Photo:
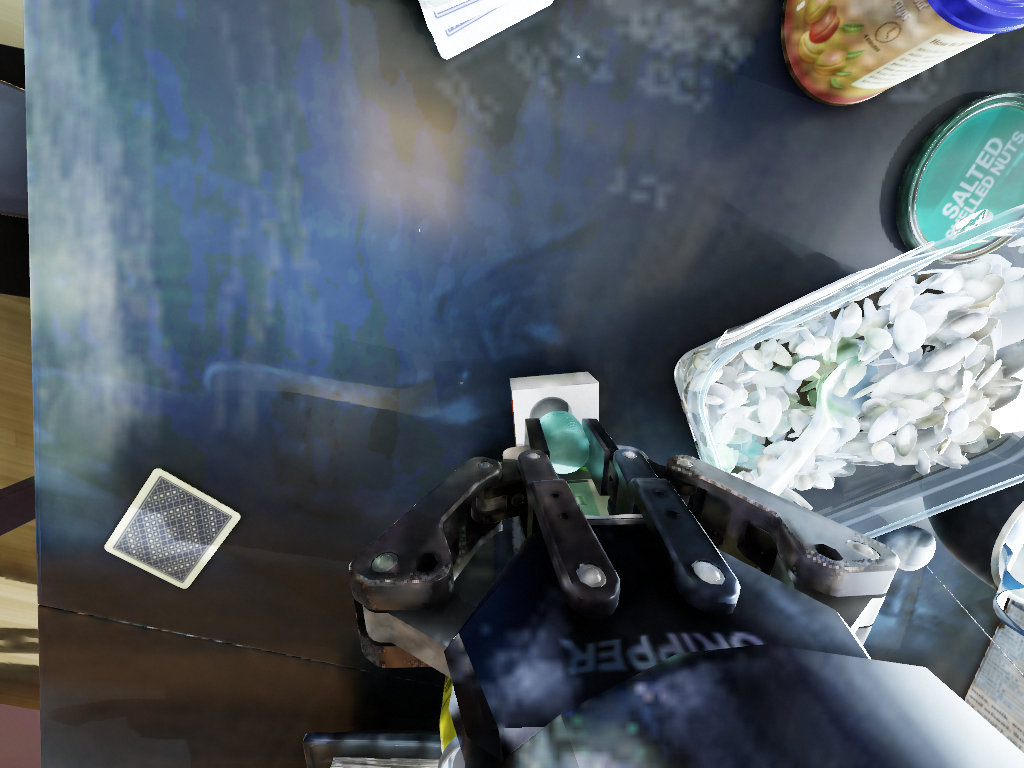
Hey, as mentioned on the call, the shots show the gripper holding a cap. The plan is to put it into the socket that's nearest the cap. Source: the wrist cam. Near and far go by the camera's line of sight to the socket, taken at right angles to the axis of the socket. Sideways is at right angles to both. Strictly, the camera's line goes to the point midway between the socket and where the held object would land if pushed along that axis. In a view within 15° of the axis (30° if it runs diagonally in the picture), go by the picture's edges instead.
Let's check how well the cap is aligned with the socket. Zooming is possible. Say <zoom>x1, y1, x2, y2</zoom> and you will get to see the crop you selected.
<zoom>480, 360, 590, 470</zoom>
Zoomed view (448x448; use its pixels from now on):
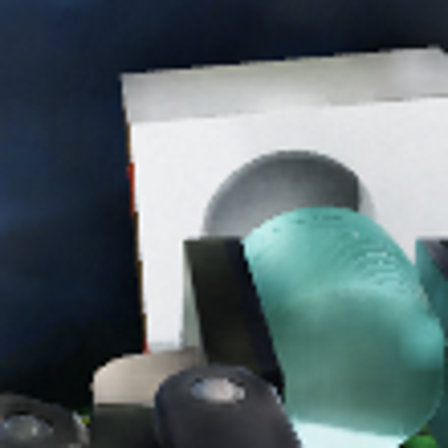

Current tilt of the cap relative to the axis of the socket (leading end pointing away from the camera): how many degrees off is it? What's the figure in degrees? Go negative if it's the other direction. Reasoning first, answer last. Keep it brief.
If it were straight, the cap would be seen about 27° from end-on
It's seen about 32° from end-on
Its tail end leans 32 - 27 = 5° further from the camera, so its leading end points nearer to the camera
So: -5

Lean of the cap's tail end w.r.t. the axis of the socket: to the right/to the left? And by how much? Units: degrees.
Left, 2 deg

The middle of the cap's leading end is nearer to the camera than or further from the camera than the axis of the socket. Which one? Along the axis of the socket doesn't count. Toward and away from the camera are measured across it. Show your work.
Leading end at [316, 290], socket at [289, 234]
Gap along the axis ≈ 23.0 mm
Pushed straight in, it lands at [288, 224]
Its miss has a component of 9.5 px nearer to the camera
Scale that way ≈ 6.17 px/mm
Offset = 9.5 / 6.17 = 1.5 mm
So: Nearer

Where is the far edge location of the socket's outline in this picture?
[320, 309]

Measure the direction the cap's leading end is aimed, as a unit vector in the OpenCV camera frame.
[-0.04, -0.37, 0.93]

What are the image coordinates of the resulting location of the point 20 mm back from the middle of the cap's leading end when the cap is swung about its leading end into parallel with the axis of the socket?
[346, 362]
